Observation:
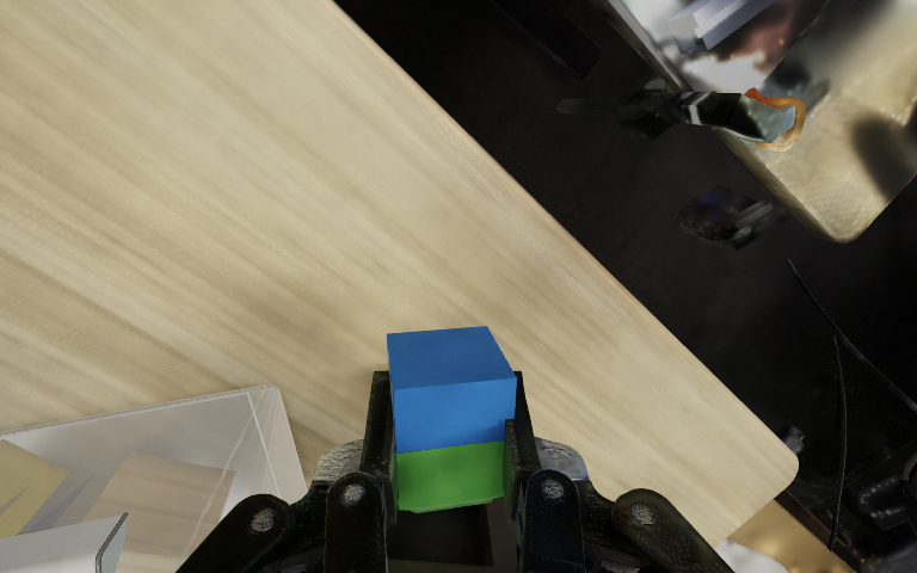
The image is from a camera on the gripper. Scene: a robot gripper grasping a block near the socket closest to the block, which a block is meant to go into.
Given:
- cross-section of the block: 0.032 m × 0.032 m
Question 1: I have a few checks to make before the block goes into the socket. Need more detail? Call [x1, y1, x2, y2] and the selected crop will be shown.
[250, 253, 570, 573]
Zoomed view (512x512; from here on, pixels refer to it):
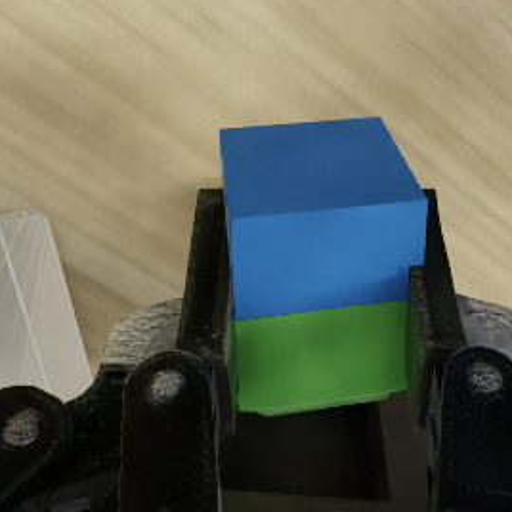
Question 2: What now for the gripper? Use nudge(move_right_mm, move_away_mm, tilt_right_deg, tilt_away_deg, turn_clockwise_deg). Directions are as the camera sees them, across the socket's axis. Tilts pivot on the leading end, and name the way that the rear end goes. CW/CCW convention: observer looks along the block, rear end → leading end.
nudge(0.1, 0.4, 8, 2, 8)
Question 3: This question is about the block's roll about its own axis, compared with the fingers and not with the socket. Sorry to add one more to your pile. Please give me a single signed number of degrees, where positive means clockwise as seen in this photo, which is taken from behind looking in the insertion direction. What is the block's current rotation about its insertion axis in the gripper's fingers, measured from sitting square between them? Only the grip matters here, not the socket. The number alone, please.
-8.9
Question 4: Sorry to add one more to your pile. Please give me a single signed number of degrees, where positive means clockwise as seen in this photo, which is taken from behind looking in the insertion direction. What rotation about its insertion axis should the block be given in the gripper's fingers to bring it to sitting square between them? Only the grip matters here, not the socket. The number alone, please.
8.9
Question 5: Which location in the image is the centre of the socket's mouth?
(303, 424)
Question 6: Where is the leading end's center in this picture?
(315, 357)
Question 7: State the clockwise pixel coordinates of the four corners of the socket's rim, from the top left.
(230, 360), (374, 372), (391, 501), (215, 489)
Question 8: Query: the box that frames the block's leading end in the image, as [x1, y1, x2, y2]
[241, 304, 399, 420]
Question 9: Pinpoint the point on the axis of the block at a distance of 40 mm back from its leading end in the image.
(314, 178)
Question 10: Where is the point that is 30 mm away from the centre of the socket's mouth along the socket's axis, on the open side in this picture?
(324, 304)
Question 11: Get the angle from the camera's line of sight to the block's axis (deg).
47.7 deg
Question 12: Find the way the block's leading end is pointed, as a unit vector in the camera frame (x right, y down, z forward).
[-0.01, 0.94, 0.35]
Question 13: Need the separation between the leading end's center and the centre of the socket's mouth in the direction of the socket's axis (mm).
17.7 mm
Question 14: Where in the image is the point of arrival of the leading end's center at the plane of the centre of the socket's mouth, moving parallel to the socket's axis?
(303, 426)
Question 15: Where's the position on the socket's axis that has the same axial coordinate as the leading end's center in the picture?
(315, 355)
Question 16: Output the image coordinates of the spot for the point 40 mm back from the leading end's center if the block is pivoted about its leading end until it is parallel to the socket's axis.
(346, 179)
